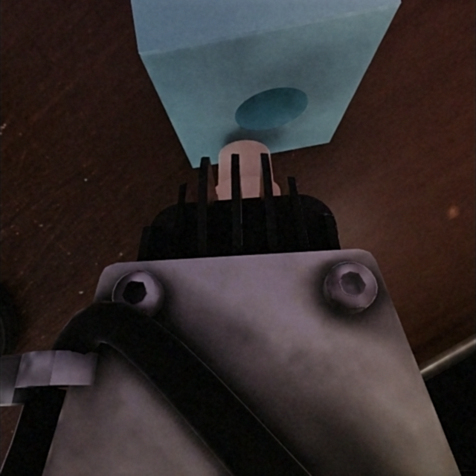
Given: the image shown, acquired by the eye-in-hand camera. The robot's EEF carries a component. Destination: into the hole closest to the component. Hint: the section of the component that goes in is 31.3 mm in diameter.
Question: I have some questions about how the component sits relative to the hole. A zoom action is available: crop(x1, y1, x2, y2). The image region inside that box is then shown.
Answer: crop(180, 30, 380, 230)
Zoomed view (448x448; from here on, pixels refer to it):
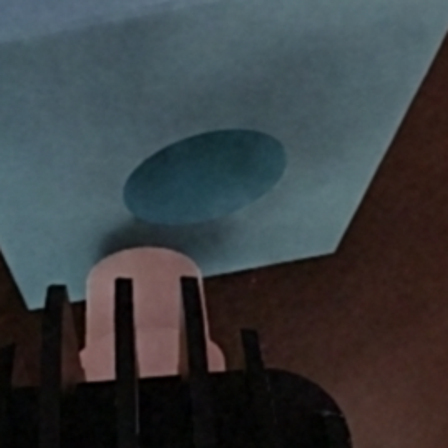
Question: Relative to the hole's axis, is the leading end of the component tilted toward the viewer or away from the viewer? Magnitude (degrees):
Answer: away, 10 degrees
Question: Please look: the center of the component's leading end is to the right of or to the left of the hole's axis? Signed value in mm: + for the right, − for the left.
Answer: -15.9
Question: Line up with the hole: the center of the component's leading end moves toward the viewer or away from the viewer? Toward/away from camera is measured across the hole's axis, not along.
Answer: toward
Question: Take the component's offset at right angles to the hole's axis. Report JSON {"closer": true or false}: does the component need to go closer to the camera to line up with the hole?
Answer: {"closer": true}
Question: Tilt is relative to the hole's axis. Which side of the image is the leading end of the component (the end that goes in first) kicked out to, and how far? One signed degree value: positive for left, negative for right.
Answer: -6°
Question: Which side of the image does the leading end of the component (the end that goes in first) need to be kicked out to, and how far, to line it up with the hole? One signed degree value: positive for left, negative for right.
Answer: 6°
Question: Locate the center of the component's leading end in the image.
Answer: [143, 278]
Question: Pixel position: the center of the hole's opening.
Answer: [204, 181]
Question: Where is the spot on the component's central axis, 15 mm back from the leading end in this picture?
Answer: [147, 340]
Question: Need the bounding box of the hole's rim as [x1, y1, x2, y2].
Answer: [122, 129, 286, 224]
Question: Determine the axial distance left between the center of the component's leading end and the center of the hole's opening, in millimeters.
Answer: 8.9 mm
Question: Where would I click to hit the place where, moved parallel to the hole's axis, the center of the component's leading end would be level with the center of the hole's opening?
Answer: [136, 240]
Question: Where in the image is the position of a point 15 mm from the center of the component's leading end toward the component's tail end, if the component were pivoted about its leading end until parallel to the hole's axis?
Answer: [156, 343]
